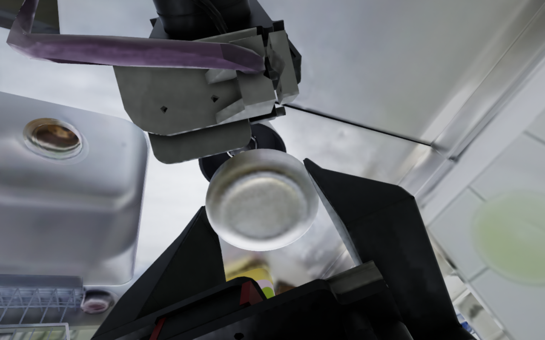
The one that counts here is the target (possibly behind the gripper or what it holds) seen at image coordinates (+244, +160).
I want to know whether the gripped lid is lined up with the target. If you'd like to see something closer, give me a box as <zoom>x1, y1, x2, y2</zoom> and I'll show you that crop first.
<zoom>180, 100, 360, 280</zoom>
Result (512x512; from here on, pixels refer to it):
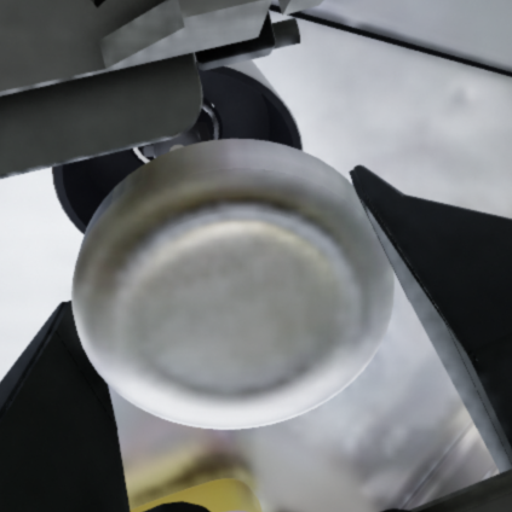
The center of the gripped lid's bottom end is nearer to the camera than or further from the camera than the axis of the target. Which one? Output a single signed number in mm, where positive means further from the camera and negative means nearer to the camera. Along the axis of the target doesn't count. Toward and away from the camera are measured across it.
2.5
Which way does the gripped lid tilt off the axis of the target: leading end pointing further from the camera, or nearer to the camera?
further
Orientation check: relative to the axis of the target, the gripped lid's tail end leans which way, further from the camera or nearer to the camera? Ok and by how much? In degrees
nearer, 11°
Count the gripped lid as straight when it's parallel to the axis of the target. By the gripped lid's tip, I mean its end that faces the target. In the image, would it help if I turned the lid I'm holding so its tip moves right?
No
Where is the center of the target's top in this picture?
[181, 173]
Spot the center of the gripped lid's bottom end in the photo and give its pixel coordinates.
[233, 279]
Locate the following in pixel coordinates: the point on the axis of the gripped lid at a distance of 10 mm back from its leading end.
[236, 307]
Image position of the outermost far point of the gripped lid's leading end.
[254, 392]
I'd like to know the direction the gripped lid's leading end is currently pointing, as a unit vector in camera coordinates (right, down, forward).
[-0.09, -0.47, 0.88]
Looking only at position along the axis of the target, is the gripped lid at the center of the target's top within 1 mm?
no
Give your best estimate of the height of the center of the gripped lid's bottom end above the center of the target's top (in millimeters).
37.7 mm
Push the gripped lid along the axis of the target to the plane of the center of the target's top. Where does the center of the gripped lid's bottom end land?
[209, 175]
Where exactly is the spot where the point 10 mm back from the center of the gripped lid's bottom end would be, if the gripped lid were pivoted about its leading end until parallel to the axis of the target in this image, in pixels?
[241, 313]
